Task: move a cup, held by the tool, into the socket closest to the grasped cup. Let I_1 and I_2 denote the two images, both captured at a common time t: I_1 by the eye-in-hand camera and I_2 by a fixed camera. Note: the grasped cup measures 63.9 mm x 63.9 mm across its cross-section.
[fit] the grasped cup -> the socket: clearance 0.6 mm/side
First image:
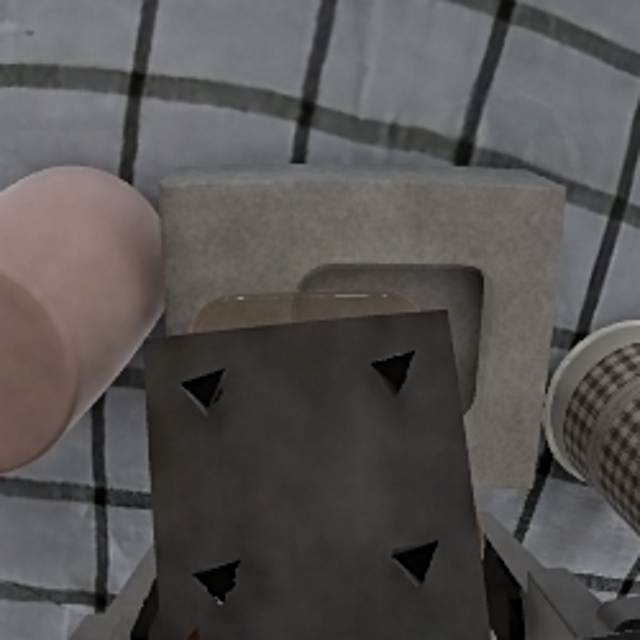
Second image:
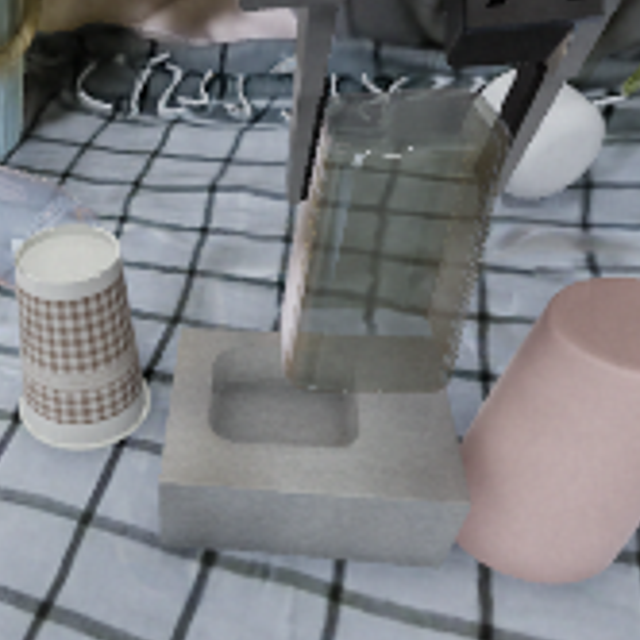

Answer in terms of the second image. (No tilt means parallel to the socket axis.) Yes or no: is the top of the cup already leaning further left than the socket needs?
yes

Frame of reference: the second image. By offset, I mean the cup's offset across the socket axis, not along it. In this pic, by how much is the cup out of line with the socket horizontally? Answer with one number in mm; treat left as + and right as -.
-27.8 mm

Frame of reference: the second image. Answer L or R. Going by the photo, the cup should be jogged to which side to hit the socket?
L

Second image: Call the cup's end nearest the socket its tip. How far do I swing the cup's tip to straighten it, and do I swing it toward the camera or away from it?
5°, away from the camera

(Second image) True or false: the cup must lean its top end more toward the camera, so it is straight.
True

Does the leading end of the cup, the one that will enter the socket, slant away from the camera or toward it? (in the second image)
toward
